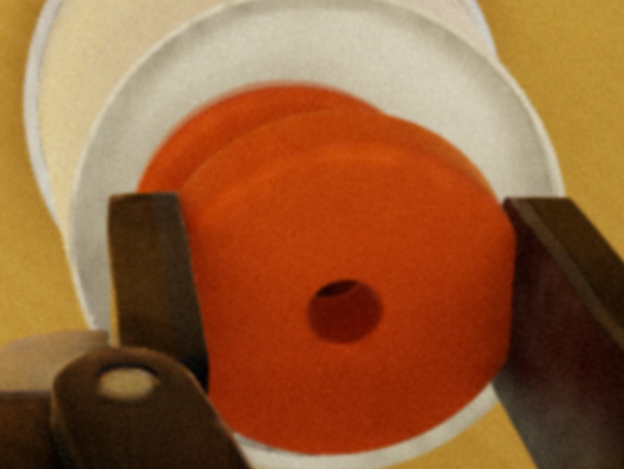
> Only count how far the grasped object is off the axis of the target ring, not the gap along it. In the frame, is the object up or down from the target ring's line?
It's up from the line in the frame.
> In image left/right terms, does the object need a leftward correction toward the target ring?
Yes
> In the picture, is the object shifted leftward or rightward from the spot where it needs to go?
It's shifted rightward.
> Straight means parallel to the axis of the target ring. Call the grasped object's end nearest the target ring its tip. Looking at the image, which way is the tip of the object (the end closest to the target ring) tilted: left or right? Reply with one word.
left
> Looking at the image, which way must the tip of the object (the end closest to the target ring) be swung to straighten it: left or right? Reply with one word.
right
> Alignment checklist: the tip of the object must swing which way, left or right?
right
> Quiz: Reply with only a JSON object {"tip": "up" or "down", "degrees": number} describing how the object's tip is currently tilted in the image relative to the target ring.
{"tip": "up", "degrees": 19}
